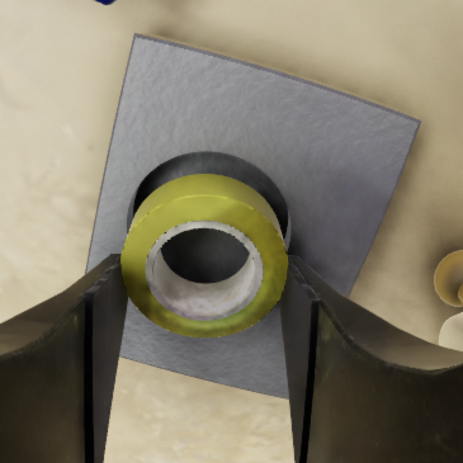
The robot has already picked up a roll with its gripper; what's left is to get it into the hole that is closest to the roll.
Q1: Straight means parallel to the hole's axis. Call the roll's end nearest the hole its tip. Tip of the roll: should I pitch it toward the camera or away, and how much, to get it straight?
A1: Away, 2.6°
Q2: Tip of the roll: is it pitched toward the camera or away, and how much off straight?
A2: Toward, 2.6°
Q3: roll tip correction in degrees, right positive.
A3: 3.6
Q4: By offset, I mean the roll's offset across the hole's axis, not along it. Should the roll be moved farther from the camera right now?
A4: No
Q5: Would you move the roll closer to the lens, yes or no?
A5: Yes
